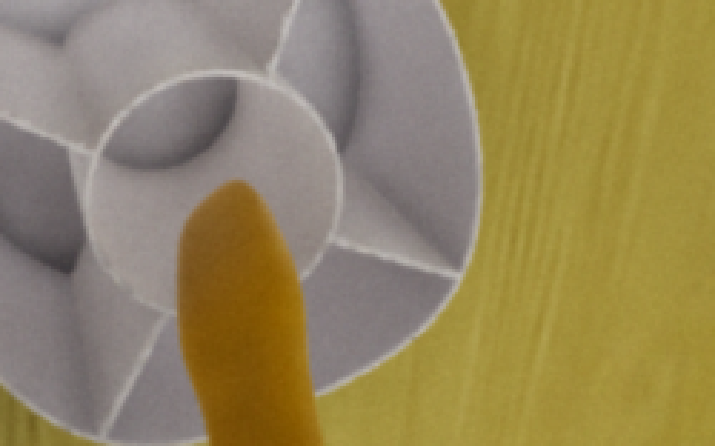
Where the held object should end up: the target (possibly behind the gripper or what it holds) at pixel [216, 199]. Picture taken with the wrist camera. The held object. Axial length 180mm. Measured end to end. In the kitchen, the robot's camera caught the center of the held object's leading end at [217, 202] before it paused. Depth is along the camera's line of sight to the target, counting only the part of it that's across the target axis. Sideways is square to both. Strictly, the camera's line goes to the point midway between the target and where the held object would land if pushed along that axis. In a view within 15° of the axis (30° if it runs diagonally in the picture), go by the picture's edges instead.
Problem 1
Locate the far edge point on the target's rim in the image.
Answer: [272, 297]

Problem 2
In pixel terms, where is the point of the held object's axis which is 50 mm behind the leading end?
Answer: [243, 329]

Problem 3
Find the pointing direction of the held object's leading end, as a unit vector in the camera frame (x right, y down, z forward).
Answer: [-0.15, -0.44, 0.89]

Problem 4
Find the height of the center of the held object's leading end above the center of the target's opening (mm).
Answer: 2.8 mm

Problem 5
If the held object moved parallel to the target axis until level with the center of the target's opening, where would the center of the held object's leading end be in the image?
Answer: [215, 198]

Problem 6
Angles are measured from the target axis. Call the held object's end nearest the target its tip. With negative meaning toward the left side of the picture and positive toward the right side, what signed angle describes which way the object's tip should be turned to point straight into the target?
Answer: -7°

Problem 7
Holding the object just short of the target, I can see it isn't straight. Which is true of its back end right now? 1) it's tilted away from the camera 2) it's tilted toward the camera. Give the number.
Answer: 1

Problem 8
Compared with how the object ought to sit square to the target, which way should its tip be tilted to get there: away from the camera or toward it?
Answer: Away from the camera

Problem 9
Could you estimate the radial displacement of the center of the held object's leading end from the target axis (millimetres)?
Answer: 0.3 mm

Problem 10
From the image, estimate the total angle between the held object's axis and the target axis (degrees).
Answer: 8 deg
